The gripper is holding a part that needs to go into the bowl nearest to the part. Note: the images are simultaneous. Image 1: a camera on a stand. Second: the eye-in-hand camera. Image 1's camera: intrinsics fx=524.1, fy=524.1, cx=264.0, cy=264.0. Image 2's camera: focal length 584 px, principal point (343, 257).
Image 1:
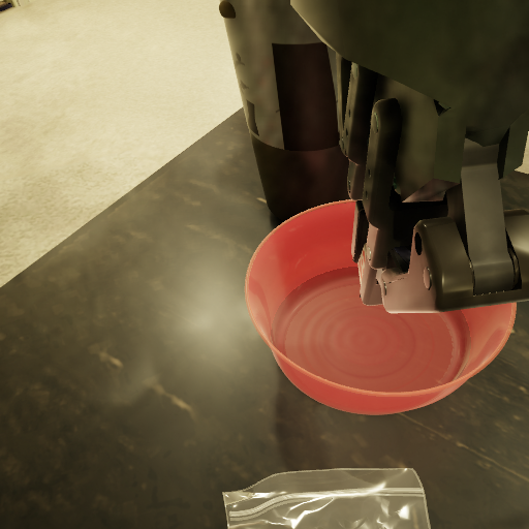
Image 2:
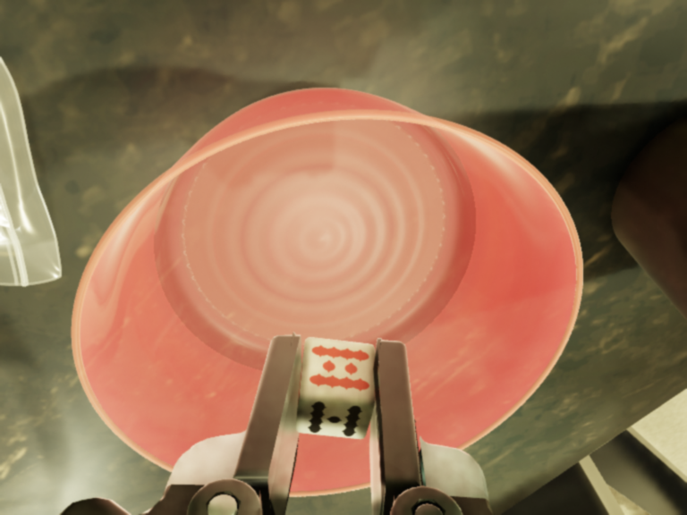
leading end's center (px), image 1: (376, 277)
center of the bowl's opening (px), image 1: (375, 279)
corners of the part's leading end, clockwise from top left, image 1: (356, 262), (391, 263), (396, 293), (360, 292)
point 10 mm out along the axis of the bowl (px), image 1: (376, 263)
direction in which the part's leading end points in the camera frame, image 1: [-0.08, 0.56, 0.82]
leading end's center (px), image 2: (336, 359)
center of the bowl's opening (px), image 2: (342, 349)
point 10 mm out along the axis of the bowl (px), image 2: (349, 381)
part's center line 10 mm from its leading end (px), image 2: (334, 396)
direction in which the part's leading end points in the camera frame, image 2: [0.04, -0.69, 0.72]
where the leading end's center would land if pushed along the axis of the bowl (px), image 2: (334, 350)
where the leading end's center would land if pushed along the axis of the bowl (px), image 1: (375, 282)
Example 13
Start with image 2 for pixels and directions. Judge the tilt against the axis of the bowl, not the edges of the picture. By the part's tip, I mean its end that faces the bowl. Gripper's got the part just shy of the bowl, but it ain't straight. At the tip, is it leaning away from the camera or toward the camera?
Toward
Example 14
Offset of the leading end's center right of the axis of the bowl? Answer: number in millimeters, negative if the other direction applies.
-1.7
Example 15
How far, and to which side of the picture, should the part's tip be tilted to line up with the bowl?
13° to the left
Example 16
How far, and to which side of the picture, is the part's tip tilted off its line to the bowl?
13° to the right
